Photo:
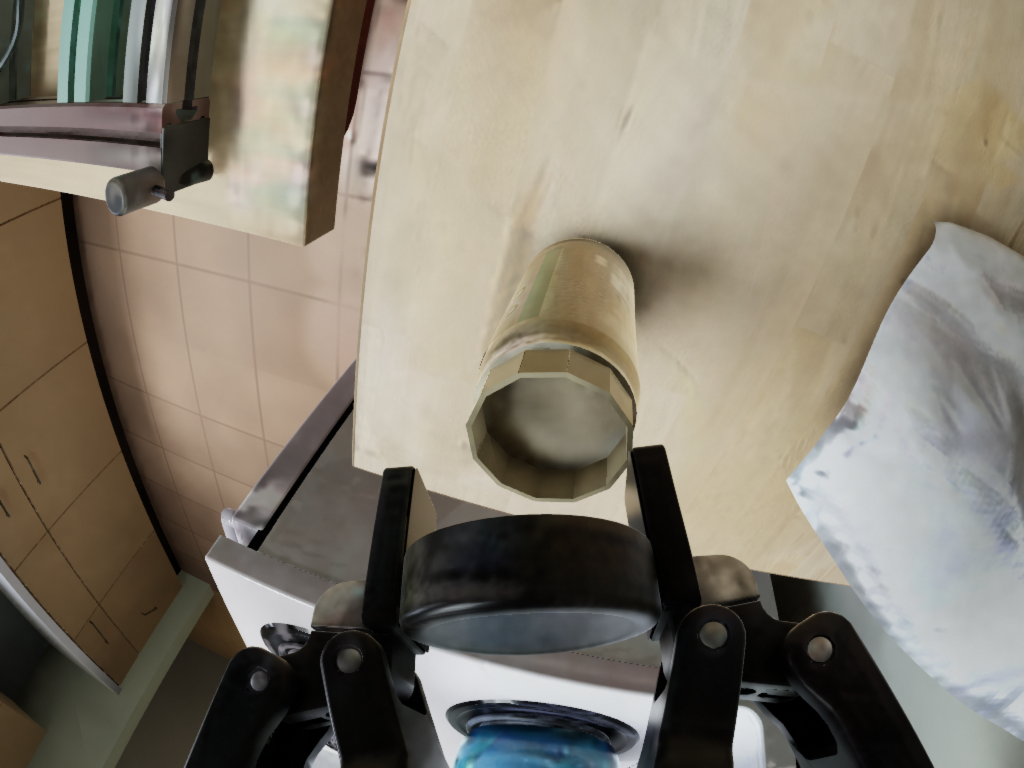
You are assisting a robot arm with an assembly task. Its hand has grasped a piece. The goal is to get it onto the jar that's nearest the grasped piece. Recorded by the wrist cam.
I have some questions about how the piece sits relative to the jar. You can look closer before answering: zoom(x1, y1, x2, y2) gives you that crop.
zoom(240, 318, 690, 768)
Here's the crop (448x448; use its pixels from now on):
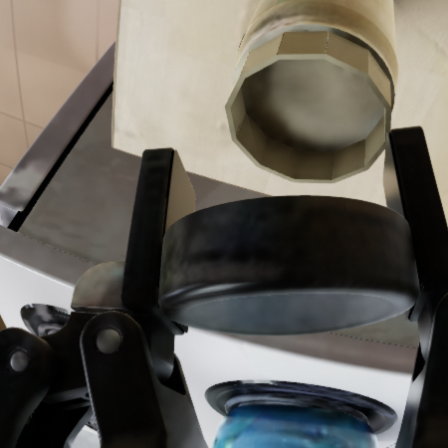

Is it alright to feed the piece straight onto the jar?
Not yet. Tilt the piece's back end 12 deg left and 15 deg to the near side, pivoting on its leading end. Then push it straight on.

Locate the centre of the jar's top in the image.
(307, 125)

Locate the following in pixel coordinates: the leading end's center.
(287, 243)

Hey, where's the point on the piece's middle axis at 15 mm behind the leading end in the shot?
(290, 315)

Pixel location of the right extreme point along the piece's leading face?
(405, 237)

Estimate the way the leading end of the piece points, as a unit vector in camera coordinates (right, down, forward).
[-0.03, -0.75, 0.66]

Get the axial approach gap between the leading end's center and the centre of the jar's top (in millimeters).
37.1 mm

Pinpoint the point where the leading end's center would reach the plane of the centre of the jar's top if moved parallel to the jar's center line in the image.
(308, 126)
